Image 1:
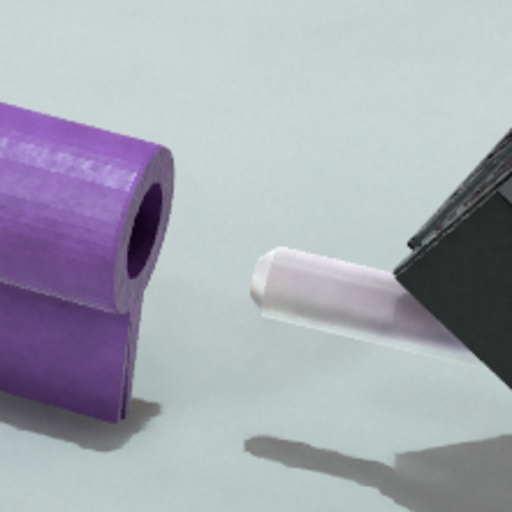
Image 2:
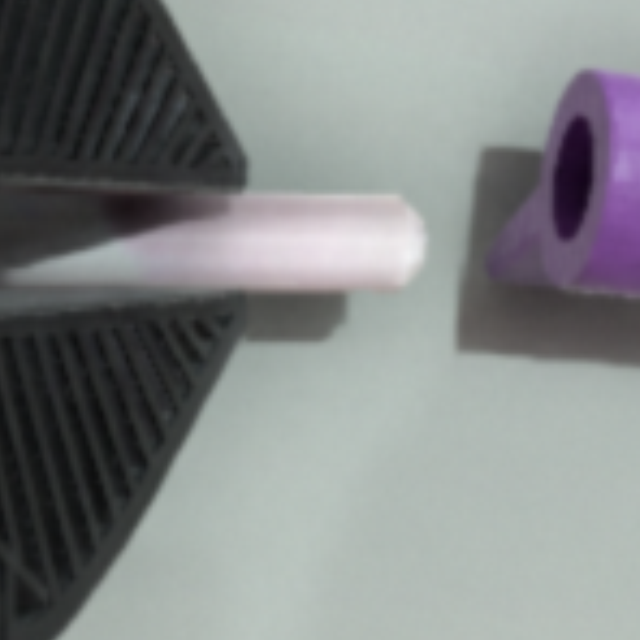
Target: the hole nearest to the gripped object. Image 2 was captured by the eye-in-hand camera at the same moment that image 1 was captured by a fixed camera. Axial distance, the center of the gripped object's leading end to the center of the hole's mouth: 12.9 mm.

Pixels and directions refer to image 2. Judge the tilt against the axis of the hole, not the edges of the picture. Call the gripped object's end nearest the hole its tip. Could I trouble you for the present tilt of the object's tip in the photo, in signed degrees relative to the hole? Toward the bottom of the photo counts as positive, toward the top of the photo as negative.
-6°

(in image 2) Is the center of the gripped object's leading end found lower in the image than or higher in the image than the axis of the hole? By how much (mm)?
Lower, 8 mm

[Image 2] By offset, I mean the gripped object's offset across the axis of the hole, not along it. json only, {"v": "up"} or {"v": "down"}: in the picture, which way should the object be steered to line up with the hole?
{"v": "up"}

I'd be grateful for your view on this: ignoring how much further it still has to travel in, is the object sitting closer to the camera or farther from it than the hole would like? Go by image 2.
farther

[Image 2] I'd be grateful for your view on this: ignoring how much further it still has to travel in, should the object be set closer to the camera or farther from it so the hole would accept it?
closer

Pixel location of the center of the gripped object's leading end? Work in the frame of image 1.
[255, 277]

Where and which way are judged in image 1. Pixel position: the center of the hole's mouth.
[144, 230]

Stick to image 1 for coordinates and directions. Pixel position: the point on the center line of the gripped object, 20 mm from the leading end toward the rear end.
[413, 315]

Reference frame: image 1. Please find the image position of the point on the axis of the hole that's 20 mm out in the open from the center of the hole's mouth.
[300, 273]

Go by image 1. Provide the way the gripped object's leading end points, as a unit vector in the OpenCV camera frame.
[-0.96, -0.22, 0.16]

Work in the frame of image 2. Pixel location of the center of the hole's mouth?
[572, 178]

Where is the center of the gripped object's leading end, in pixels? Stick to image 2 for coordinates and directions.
[419, 244]

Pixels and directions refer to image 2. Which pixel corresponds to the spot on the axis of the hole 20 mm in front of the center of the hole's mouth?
[363, 151]

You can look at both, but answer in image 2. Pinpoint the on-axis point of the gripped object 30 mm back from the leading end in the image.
[84, 240]

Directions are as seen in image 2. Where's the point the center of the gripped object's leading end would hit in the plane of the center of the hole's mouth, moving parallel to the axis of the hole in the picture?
[550, 258]

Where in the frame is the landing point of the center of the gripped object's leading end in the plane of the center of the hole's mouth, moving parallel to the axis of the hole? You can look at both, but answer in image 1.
[157, 250]
